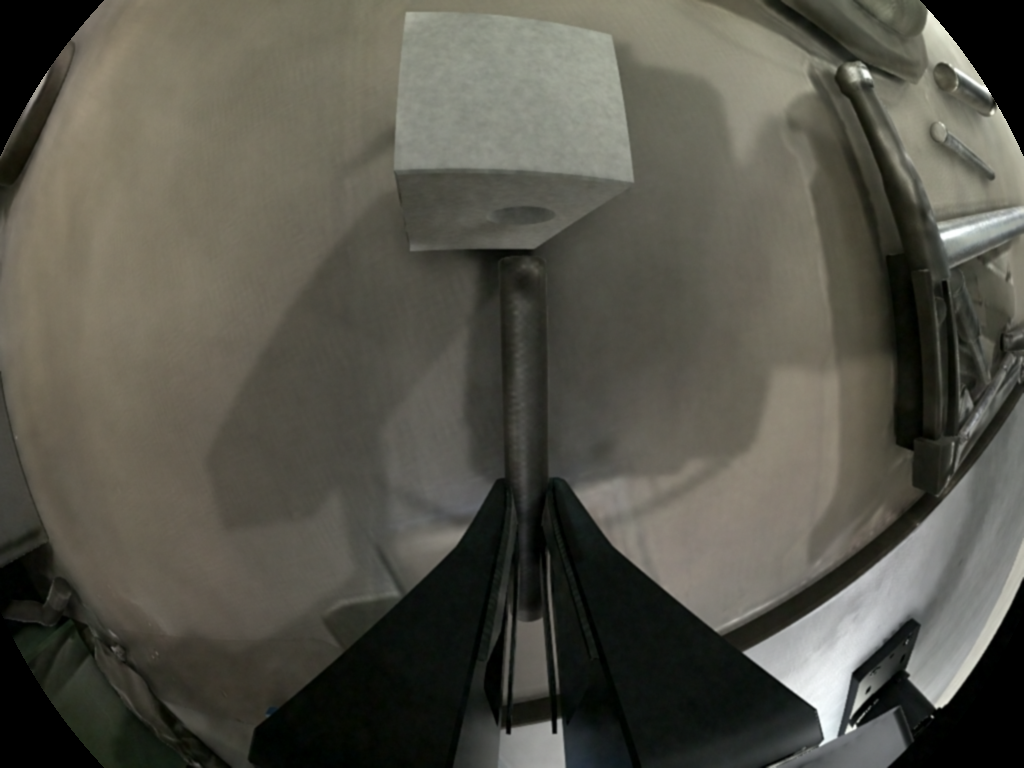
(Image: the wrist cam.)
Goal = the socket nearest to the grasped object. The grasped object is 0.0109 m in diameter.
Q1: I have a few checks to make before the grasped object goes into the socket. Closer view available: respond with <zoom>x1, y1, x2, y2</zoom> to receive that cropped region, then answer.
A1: <zoom>370, 160, 660, 450</zoom>
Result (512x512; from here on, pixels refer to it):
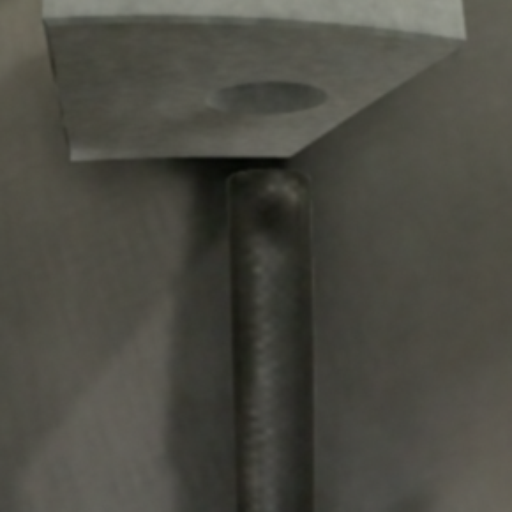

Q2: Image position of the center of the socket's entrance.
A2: [266, 99]

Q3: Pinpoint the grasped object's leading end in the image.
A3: [268, 175]

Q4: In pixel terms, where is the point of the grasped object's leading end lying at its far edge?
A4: [268, 181]

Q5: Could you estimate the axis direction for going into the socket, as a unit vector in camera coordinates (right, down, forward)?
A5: [-0.04, -0.99, -0.16]

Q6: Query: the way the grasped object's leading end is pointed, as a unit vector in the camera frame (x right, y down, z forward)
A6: [-0.03, -0.99, -0.15]

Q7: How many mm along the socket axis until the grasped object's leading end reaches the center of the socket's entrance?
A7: 9.1 mm

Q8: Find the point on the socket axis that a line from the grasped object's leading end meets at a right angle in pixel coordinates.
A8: [269, 169]

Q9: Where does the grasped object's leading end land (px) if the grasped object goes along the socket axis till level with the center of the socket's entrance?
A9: [265, 108]

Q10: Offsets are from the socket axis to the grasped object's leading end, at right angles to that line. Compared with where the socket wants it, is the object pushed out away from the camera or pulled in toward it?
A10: Pushed out

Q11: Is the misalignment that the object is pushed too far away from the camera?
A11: Yes

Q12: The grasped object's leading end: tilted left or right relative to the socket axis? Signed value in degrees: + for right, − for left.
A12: +1
